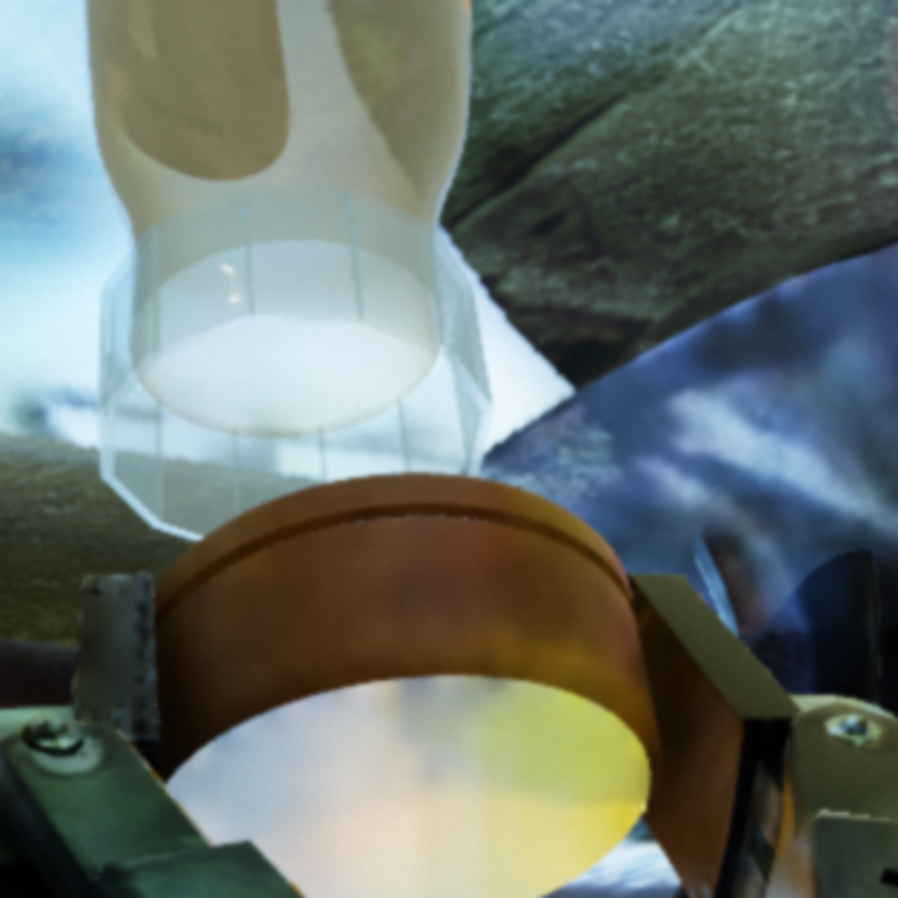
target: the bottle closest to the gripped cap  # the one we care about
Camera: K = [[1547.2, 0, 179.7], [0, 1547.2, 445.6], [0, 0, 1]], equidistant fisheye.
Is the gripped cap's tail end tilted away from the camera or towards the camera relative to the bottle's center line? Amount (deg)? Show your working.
If it were straight, the gripped cap would be seen about 60° from end-on
It's seen about 51° from end-on
Its tail end leans 60 - 51 = 9° towards the camera, so its leading end points away from the camera
Answer: Towards, 9 degrees
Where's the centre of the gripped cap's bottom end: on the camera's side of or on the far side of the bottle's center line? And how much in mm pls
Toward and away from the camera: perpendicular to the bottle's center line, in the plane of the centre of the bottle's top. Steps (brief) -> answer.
Leading end at [384, 638], bottle at [294, 445]
Gap along the axis ≈ 27.9 mm
Pushed straight on, it lands at [364, 435]
Its miss has a component of 4.7 px towards the camera
Scale that way ≈ 5.08 px/mm
Offset = 4.7 / 5.08 = 0.9 mm
Answer: Camera's side, 0.9 mm
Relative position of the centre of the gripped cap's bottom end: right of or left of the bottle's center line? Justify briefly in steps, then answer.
Leading end at [384, 638], bottle at [294, 445]
Gap along the axis ≈ 27.9 mm
Pushed straight on, it lands at [364, 435]
Its miss has a component of 70.1 px right
Scale that way ≈ 8.39 px/mm
Offset = 70.1 / 8.39 = 8.4 mm
Answer: Right
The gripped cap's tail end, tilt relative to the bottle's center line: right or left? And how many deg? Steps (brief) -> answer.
Leading end at [384, 638]
20 mm back along its center line: [403, 791]
If it were straight, that would be at [399, 806]
The difference has a component of 5.0 px right
At about 9.86 px/mm, that's 5.0 / 9.86 = 0.5 mm
Its tail end leans asin(0.5 / 20) = 1° that way, so its leading end points left
Answer: Right, 1 degree
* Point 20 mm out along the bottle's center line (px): [304, 587]
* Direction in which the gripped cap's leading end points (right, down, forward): [-0.01, -0.69, 0.72]
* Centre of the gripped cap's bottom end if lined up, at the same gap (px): [308, 648]
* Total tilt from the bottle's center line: 9 degrees
